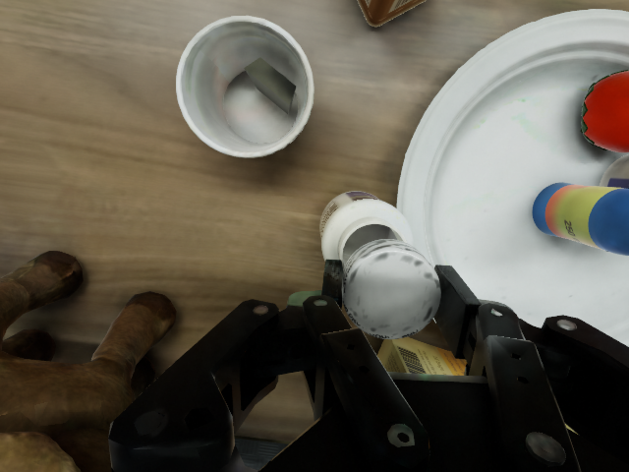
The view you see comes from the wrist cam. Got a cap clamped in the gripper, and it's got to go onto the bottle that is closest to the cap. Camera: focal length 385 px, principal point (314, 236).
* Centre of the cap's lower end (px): (385, 280)
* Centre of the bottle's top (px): (374, 255)
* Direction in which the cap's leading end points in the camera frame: [0.05, -0.23, 0.97]
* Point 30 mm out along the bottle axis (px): (387, 274)
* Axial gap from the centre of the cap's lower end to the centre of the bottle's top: 5 mm
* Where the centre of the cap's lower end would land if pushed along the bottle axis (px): (383, 277)

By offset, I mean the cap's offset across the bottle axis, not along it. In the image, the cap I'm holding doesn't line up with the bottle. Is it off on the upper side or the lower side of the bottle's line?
lower

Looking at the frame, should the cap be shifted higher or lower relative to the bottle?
Higher

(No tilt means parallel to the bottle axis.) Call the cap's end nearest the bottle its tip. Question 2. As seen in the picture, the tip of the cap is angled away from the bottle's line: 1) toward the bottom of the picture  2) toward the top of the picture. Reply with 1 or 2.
2

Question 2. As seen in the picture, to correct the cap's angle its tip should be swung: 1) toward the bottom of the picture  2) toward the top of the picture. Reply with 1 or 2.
1
